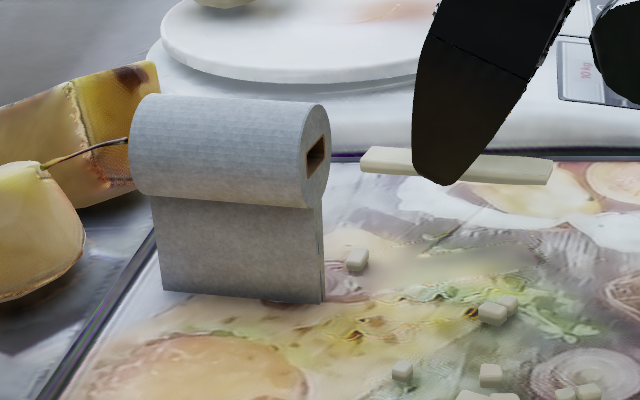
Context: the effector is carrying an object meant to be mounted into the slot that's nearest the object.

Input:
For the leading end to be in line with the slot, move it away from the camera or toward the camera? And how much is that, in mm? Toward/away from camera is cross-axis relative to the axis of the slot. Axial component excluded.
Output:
toward, 1.6 mm
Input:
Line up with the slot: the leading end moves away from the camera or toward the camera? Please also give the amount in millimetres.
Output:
toward, 1.6 mm
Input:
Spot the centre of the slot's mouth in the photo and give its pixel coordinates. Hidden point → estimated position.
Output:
[315, 156]
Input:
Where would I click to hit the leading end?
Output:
[364, 158]
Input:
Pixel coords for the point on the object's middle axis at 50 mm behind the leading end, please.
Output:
[542, 173]
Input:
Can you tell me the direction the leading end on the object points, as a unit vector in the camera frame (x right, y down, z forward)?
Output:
[-0.95, -0.09, 0.31]
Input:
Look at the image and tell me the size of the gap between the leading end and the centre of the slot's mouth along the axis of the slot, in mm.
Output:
14.0 mm
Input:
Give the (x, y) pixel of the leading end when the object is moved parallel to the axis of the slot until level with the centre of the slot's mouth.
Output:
[317, 155]
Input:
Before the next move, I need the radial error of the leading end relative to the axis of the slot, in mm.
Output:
1.6 mm
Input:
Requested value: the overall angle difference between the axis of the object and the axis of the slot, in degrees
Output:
1°
